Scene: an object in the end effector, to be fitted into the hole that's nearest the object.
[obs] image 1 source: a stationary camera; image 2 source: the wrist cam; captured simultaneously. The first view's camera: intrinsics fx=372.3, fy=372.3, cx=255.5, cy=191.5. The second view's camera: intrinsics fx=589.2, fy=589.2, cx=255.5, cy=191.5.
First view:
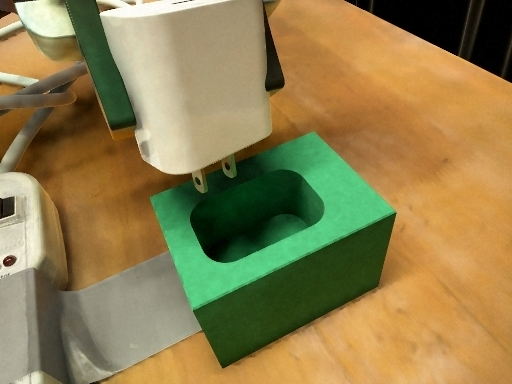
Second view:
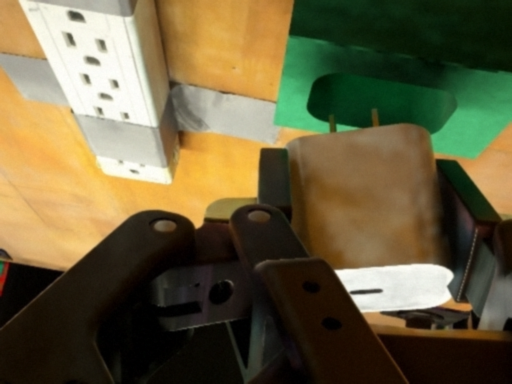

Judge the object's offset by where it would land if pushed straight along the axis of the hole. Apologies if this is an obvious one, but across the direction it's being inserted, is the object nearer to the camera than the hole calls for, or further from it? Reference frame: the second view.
nearer
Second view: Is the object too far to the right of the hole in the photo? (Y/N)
N
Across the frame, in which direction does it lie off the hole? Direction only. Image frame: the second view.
left
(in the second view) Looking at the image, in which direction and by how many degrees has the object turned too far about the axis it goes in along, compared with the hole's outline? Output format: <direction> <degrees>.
counterclockwise 18.3
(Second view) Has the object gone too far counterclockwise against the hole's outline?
Yes
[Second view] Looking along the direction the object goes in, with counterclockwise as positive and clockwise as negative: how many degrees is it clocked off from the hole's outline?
18.3°
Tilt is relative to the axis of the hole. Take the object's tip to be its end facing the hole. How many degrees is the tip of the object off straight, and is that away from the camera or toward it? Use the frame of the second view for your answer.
10.6°, away from the camera
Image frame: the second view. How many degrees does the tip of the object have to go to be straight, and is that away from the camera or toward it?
10.6°, toward the camera
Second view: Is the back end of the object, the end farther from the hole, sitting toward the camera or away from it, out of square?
Toward the camera
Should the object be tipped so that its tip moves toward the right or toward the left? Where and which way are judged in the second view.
Its tip should move toward the right.
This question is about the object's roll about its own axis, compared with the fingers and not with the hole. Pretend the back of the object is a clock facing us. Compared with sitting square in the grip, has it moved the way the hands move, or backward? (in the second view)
It has moved backward, 17.2°.
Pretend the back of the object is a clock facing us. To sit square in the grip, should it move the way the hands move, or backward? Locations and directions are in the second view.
It should move the way the hands move, 17.2°.
